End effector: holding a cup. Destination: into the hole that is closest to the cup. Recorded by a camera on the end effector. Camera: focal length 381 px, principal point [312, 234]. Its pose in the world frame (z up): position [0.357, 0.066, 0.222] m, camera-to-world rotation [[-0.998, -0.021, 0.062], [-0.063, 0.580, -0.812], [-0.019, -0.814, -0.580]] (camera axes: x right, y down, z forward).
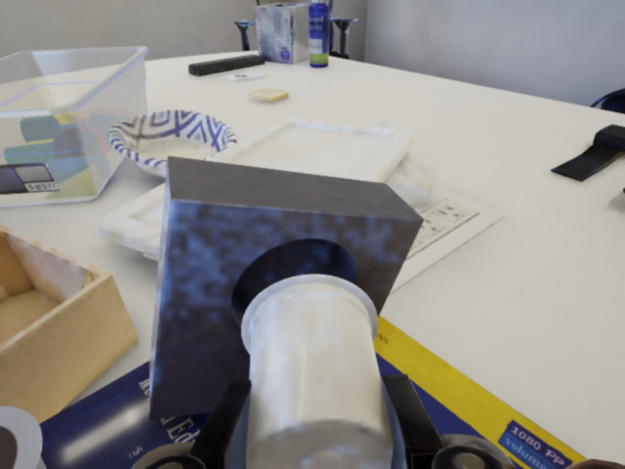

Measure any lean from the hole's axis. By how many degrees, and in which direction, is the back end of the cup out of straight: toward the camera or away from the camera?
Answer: 9°, toward the camera
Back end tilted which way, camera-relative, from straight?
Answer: Toward the camera.
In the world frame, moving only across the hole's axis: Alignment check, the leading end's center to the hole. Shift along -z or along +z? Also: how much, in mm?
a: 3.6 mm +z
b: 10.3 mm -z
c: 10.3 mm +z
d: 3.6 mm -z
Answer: a
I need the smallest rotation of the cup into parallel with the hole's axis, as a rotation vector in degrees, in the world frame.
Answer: [-5, -2, 15]
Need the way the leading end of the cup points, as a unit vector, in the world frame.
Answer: [0.13, -0.99, -0.09]
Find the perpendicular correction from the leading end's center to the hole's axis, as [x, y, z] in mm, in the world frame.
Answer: [0.0, 0.0, 3.6]
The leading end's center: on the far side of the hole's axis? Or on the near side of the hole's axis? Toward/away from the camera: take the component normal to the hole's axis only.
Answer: Far side
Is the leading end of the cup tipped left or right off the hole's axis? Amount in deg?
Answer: 13° right
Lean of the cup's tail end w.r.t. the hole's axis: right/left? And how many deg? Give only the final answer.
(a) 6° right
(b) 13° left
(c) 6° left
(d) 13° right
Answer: b
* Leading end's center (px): [310, 329]
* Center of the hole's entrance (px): [297, 294]
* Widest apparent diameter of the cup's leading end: 137 px
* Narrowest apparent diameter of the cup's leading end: 101 px
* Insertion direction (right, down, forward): [-0.32, -0.54, 0.77]
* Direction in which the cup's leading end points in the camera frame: [-0.06, -0.51, 0.86]
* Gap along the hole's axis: 14.9 mm
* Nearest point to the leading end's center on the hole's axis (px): [310, 322]
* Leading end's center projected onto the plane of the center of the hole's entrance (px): [297, 300]
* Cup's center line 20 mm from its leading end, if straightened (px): [330, 377]
